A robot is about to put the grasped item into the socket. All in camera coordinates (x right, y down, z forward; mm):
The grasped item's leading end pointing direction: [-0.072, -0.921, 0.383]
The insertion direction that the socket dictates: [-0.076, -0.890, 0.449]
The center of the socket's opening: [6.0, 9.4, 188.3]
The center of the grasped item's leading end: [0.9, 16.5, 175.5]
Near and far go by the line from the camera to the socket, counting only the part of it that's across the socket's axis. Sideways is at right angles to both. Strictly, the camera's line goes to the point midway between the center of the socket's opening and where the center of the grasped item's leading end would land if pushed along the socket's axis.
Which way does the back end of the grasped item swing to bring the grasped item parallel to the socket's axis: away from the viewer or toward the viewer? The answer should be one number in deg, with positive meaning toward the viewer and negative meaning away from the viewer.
4
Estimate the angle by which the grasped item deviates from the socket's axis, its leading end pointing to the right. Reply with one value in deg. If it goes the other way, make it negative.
0
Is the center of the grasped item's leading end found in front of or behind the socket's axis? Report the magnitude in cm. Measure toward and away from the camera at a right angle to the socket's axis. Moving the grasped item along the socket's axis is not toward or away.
0.9 cm in front
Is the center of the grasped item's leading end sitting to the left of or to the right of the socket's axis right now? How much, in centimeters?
0.6 cm left
